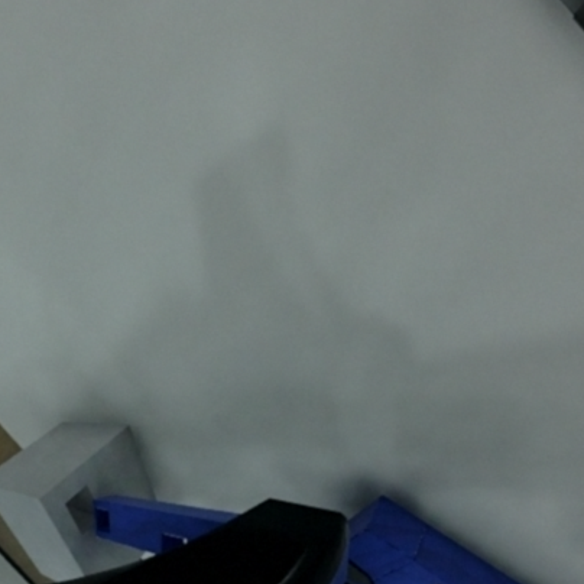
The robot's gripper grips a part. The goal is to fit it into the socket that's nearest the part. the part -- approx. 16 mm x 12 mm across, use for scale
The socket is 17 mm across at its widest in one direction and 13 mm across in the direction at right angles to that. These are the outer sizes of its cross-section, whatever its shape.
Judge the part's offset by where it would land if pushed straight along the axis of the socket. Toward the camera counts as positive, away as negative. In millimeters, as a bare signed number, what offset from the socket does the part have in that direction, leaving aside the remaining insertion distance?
-8.7
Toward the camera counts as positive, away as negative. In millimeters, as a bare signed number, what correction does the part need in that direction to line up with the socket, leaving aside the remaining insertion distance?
8.7
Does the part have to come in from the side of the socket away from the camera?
Yes
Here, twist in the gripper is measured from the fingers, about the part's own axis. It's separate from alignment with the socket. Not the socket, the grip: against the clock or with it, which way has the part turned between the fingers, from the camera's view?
with
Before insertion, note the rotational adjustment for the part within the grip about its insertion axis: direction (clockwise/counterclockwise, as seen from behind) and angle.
Counterclockwise, 26.6°
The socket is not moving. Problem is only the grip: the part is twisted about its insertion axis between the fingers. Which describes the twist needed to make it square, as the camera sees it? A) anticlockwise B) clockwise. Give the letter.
A
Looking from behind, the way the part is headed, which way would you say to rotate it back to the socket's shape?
Counterclockwise.
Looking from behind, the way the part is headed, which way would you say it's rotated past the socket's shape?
Clockwise.
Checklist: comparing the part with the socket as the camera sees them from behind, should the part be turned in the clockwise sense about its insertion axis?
No
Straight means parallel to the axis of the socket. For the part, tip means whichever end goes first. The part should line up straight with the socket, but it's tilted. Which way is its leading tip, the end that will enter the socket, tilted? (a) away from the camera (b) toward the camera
a
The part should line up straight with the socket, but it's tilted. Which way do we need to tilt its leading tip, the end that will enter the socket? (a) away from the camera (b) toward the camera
b
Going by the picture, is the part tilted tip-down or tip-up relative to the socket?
tip-down
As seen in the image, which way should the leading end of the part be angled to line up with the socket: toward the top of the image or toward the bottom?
top
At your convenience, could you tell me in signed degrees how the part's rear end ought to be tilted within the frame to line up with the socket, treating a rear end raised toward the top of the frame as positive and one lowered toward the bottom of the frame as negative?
-1.8°
